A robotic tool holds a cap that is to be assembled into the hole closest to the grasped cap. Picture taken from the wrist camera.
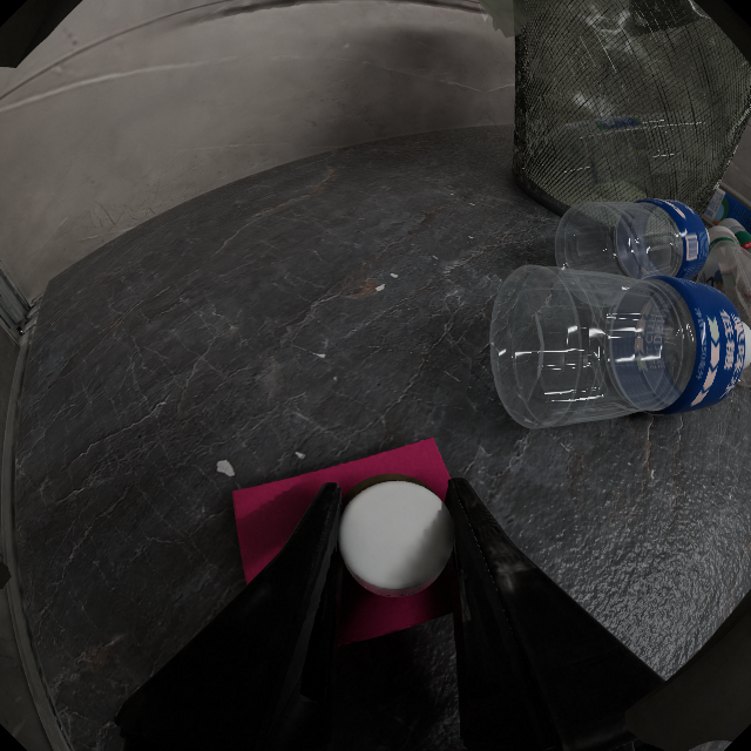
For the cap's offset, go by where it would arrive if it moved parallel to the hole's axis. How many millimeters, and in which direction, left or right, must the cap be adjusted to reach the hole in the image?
1.4 mm, left

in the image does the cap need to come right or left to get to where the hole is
left

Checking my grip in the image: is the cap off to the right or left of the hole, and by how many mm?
Right, 1.4 mm

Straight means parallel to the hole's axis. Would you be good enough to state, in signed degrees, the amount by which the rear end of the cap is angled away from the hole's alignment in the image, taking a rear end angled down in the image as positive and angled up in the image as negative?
-5.7°

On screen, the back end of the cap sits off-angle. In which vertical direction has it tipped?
Up

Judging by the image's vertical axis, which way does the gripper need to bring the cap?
Up

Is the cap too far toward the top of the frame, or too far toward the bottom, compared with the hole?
Too far toward the bottom

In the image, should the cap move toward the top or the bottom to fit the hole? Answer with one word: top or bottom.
top
